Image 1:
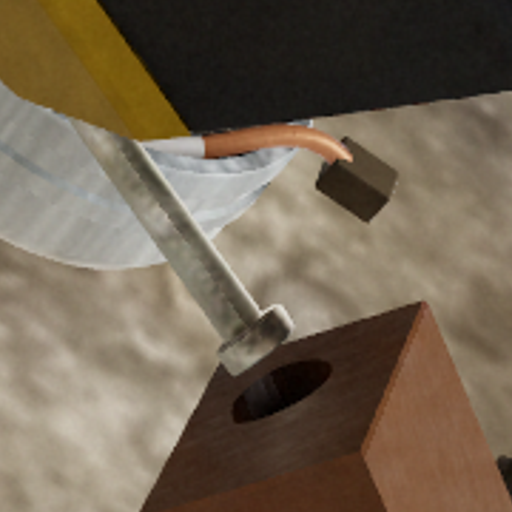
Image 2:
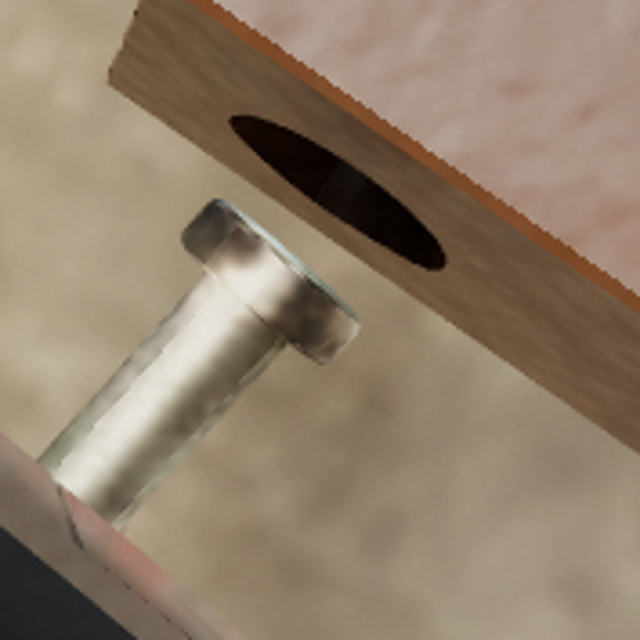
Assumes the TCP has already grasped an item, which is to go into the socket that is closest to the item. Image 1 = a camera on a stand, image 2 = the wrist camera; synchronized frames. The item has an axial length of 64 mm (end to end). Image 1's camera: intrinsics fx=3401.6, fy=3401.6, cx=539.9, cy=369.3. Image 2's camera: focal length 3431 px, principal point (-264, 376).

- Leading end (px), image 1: (266, 351)
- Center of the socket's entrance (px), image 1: (281, 388)
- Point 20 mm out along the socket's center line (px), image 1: (200, 204)
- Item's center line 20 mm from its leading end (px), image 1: (143, 180)
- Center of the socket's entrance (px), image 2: (339, 189)
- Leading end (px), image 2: (292, 257)
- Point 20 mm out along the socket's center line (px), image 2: (102, 523)
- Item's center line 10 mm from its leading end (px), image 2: (153, 410)
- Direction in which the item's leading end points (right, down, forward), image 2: [0.65, -0.74, -0.17]
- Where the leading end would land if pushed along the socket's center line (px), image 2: (340, 189)
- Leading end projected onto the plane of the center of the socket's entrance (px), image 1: (282, 388)
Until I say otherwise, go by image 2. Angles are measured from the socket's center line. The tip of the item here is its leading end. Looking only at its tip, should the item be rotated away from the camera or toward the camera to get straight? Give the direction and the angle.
Away from the camera, 15°
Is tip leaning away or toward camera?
toward
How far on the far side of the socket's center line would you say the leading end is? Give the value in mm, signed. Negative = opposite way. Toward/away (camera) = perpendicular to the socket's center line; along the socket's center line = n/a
-0.1
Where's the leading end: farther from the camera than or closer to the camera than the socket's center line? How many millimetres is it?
Closer, 0.1 mm
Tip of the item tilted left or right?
Right
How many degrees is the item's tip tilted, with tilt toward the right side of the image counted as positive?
7°
